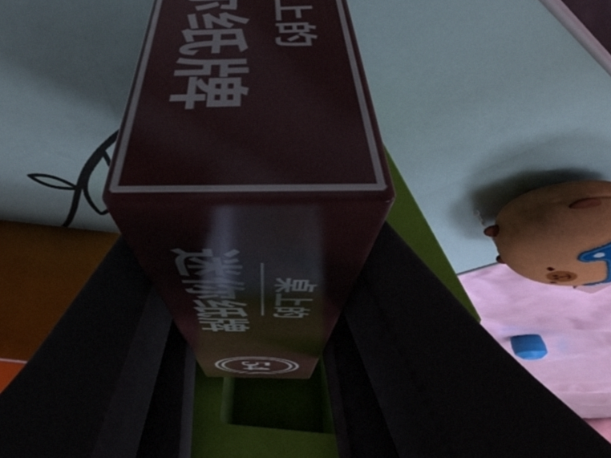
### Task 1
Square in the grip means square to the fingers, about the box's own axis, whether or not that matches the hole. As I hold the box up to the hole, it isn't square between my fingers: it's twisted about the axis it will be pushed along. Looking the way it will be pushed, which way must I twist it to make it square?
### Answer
Counterclockwise
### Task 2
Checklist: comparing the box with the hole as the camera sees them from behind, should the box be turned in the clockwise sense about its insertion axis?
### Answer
Yes
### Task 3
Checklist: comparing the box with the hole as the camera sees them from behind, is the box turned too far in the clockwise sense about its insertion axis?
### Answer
No
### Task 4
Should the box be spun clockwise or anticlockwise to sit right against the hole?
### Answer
clockwise
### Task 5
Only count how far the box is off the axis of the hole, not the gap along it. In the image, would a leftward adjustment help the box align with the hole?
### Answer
No
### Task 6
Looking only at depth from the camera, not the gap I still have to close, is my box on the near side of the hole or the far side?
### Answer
It's on the far side.
